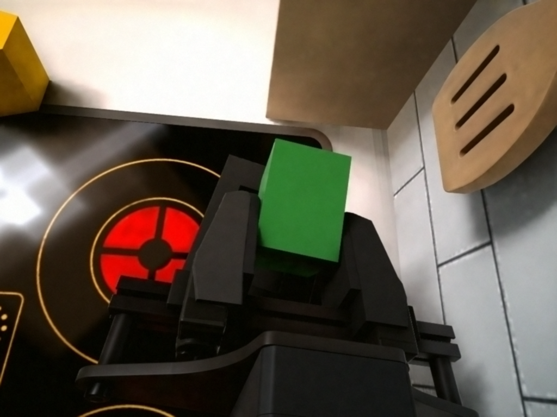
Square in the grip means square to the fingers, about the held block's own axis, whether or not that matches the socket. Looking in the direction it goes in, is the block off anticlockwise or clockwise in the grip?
clockwise
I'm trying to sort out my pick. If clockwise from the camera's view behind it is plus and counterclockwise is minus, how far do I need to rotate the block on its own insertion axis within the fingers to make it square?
-3°
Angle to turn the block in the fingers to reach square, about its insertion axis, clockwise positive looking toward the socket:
-3°
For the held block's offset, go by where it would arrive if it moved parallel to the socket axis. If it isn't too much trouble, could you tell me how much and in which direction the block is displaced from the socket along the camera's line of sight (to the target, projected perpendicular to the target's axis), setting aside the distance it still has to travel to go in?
5.7 mm away from the camera
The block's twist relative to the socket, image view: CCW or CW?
CCW
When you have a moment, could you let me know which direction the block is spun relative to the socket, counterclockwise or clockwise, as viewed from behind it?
Counterclockwise
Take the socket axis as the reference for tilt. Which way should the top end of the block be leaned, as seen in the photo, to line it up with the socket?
Left
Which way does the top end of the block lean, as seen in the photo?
Right
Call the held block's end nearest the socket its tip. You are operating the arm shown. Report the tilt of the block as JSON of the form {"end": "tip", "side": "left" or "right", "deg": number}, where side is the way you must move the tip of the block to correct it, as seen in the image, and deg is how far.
{"end": "tip", "side": "right", "deg": 4}
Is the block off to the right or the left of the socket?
It's off to the right.
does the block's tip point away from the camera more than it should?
yes
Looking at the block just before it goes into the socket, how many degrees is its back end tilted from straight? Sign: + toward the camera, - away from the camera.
+4°
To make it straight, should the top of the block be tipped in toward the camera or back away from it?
It should be tipped 4 degrees back away from the camera.
